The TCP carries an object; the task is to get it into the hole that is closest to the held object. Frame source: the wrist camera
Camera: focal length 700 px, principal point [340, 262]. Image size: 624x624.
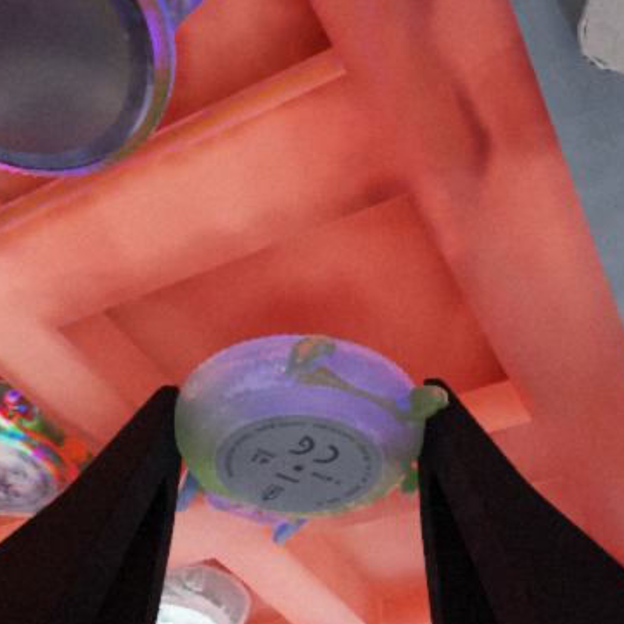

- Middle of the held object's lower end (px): [301, 412]
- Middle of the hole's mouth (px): [303, 376]
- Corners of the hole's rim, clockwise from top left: [54, 327], [407, 186], [533, 421], [234, 501]
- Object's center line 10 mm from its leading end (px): [299, 461]
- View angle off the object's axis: 52°
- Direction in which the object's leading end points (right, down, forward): [-0.01, -0.64, 0.77]
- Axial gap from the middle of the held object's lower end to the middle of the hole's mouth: 7.5 mm
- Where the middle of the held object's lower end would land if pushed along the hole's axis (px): [304, 380]
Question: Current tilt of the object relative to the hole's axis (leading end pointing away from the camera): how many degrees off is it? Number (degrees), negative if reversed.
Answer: -1
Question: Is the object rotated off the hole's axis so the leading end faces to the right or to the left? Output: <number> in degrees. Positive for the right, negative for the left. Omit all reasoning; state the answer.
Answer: -3
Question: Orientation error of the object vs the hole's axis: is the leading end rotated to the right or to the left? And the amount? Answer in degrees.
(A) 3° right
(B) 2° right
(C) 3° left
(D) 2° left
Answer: C
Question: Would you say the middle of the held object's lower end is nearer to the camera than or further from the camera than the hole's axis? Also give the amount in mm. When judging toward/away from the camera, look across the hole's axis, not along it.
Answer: Further, 0.9 mm
